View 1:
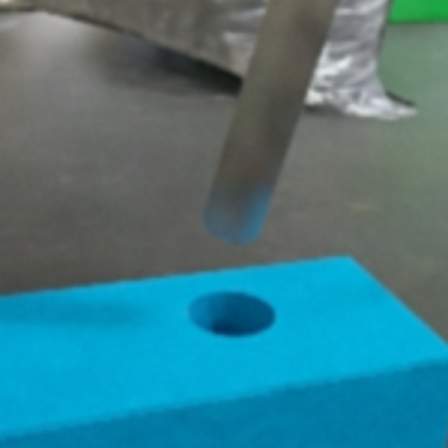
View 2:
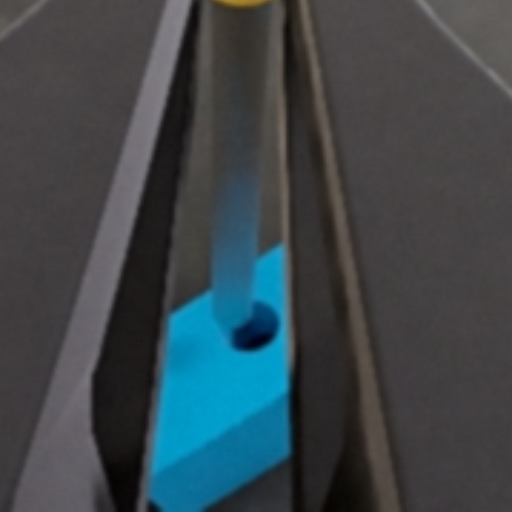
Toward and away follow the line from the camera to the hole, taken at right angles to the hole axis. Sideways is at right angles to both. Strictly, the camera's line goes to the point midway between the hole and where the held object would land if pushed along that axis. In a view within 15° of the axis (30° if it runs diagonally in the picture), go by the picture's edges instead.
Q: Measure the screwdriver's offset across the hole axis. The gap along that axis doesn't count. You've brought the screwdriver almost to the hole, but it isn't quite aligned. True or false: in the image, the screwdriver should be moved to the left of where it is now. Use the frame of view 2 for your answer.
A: False
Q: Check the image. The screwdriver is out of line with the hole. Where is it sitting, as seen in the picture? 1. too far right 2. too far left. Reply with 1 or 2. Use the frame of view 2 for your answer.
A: 2
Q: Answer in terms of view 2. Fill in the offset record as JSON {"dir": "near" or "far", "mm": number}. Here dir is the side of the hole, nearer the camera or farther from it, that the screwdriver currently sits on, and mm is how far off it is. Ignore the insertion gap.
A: {"dir": "near", "mm": 2}
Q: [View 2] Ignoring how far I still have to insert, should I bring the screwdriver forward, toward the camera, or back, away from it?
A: I should bring it back.
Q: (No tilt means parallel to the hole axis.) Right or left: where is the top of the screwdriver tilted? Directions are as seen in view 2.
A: right
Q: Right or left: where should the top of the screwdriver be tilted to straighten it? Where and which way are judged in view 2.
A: left
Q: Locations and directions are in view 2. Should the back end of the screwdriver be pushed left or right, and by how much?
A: Left, 12°
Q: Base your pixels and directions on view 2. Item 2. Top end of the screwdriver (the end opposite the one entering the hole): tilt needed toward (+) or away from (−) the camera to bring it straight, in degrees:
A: -7°
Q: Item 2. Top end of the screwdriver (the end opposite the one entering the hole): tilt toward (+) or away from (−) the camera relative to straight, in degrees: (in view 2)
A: 7°
